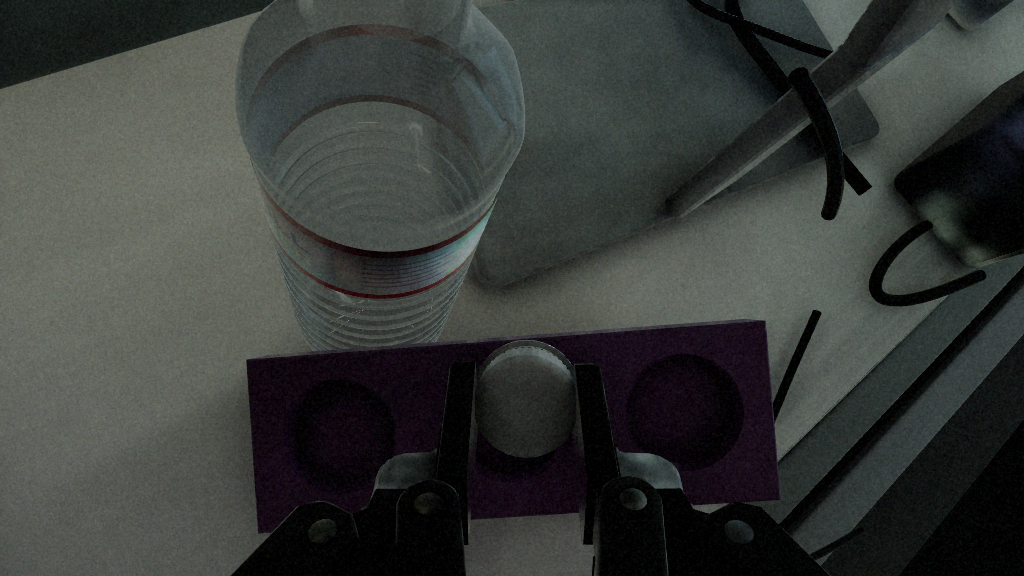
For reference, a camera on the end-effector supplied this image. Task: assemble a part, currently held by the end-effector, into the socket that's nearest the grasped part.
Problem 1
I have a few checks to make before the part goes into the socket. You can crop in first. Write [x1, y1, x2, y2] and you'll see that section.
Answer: [400, 256, 720, 576]
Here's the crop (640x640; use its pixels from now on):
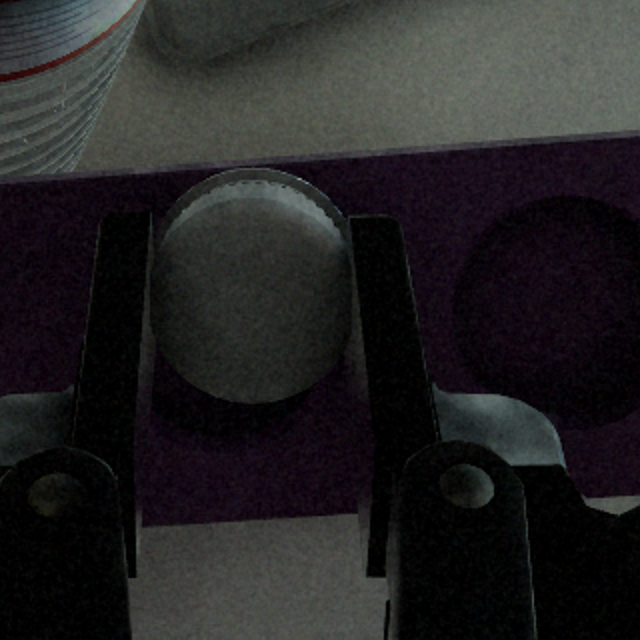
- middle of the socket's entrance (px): [219, 337]
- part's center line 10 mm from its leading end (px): [252, 289]
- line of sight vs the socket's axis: 11 degrees
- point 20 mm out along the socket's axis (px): [213, 366]

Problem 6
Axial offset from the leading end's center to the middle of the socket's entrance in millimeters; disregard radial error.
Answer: Unclear when looking along the axis: about 5 to 26 mm. A look from the side would help.
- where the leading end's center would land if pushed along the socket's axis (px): [256, 255]
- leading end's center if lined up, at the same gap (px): [215, 358]
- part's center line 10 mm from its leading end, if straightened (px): [252, 280]

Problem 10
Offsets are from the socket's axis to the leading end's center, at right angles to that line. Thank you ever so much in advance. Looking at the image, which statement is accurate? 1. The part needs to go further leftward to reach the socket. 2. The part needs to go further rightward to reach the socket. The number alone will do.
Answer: 1

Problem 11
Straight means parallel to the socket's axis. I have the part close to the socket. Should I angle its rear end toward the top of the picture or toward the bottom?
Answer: Top

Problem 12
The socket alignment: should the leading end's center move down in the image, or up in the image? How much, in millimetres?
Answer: 11.7 mm down

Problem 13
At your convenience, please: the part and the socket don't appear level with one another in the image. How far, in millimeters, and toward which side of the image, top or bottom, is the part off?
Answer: Toward the top, 11.7 mm
